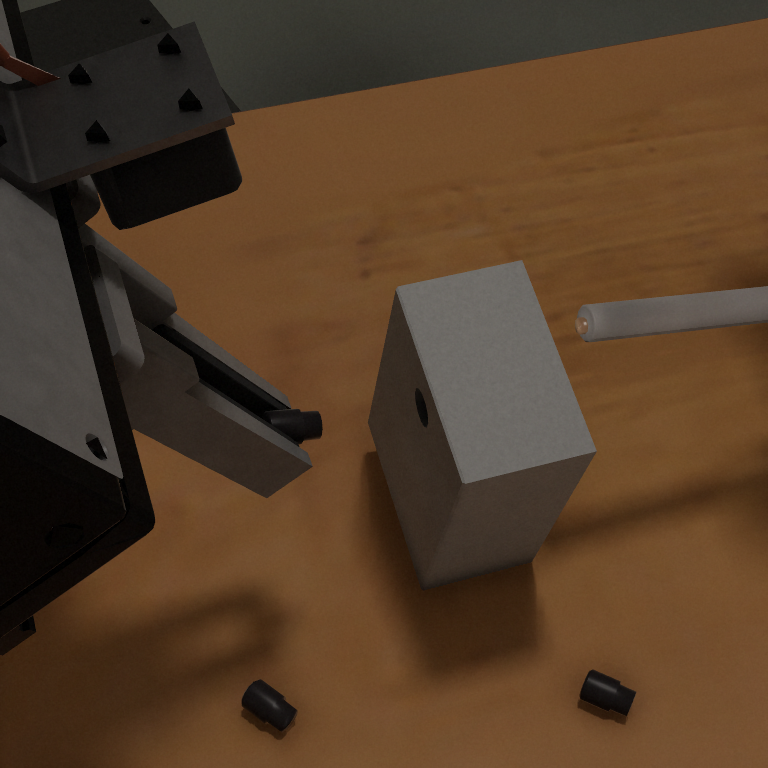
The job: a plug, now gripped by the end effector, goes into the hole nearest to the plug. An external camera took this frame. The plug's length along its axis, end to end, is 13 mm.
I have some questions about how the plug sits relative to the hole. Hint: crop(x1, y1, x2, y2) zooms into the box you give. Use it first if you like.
crop(270, 280, 500, 510)
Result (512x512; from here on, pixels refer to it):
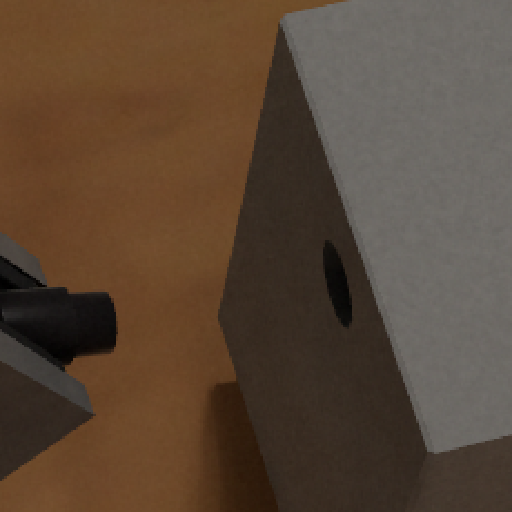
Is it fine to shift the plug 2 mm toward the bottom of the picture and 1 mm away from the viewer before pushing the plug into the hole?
Not yet. Swing the plug's back end 7.7° toward the bottom of the picture and 9.9° away from the viewer, pivoting on its leading end. Then make that move, and guide it straight in.
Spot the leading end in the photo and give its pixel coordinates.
(106, 322)
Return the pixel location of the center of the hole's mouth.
(337, 284)
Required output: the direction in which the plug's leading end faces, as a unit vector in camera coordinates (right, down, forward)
[0.93, -0.07, 0.37]
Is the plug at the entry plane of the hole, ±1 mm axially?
no
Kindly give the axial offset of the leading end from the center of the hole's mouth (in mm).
25 mm
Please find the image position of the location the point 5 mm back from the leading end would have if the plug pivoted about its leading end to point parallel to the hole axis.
(59, 333)
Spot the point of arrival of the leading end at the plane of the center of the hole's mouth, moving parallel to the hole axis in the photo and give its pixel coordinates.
(335, 269)
